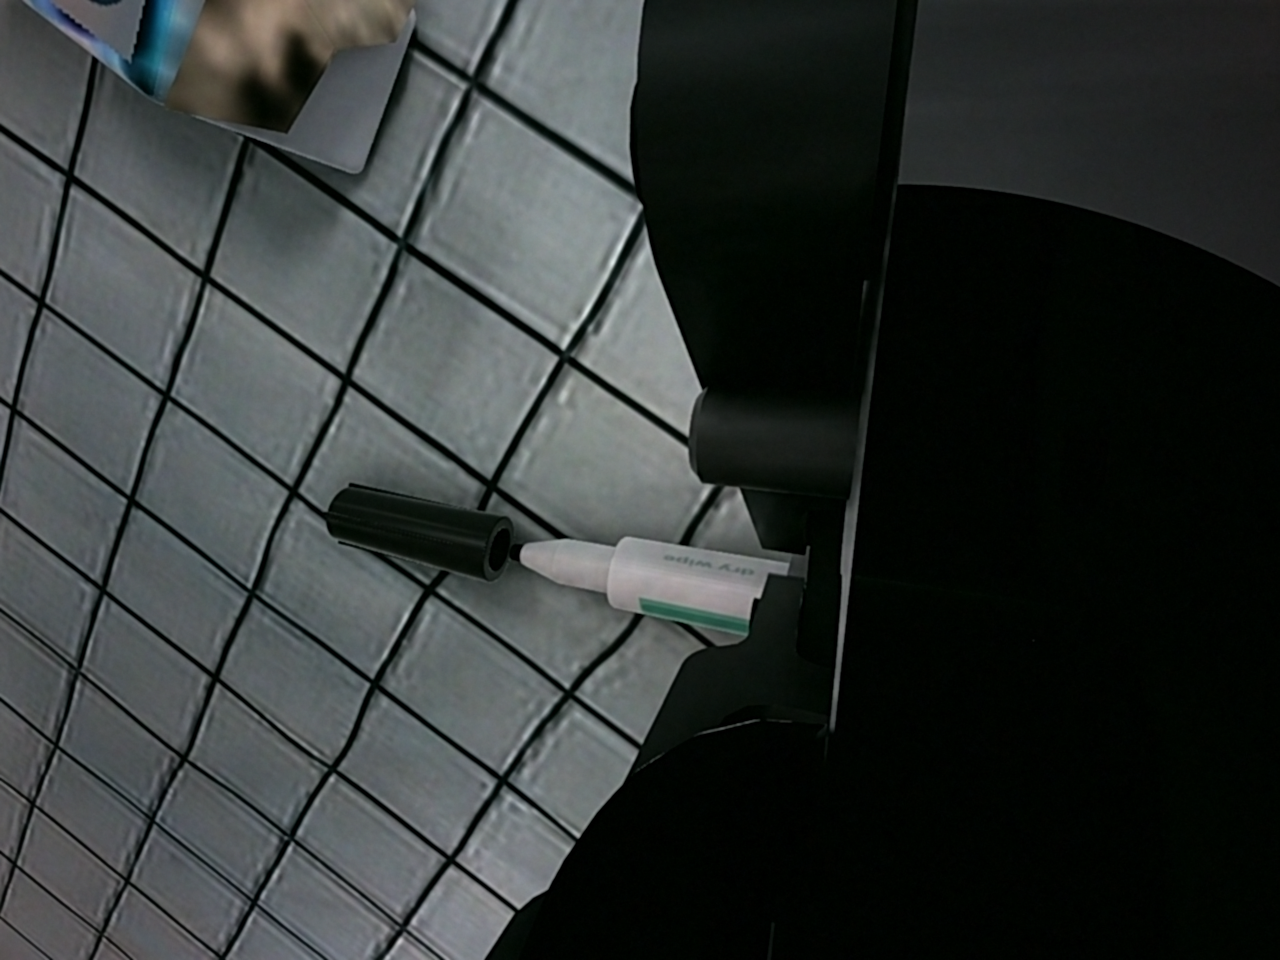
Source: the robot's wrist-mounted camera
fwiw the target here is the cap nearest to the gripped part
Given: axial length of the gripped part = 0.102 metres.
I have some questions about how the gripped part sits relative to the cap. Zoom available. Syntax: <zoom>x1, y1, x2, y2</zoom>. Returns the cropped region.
<zoom>460, 470, 620, 630</zoom>
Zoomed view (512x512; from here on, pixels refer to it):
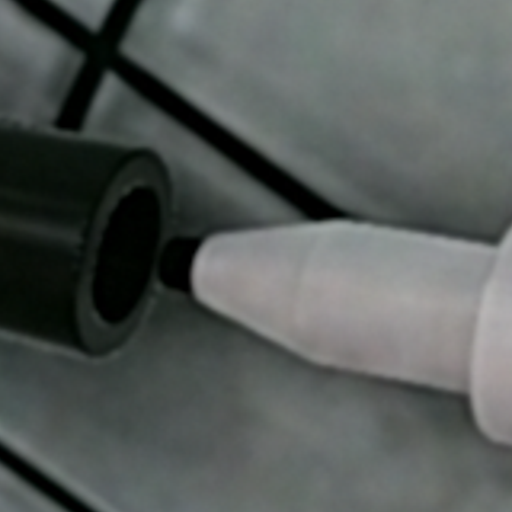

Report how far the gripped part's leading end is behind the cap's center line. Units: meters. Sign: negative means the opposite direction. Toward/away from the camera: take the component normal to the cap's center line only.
-0.0002

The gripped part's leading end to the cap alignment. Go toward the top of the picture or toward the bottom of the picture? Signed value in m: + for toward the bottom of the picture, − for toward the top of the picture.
+0.0002

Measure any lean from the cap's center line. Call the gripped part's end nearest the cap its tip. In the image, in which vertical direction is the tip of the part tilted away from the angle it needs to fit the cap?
Down

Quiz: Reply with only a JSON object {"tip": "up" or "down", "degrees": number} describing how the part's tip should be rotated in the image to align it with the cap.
{"tip": "up", "degrees": 2}

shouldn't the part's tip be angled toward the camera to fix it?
yes

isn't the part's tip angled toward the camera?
no
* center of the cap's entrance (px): (127, 254)
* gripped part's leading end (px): (172, 261)
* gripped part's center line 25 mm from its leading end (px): (485, 320)
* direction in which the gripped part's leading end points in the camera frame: [-0.93, -0.12, 0.36]
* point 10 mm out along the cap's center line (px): (254, 284)
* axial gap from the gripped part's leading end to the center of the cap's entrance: 0.0036 m
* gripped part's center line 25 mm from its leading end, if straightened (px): (500, 338)
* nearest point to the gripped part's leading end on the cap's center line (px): (172, 264)
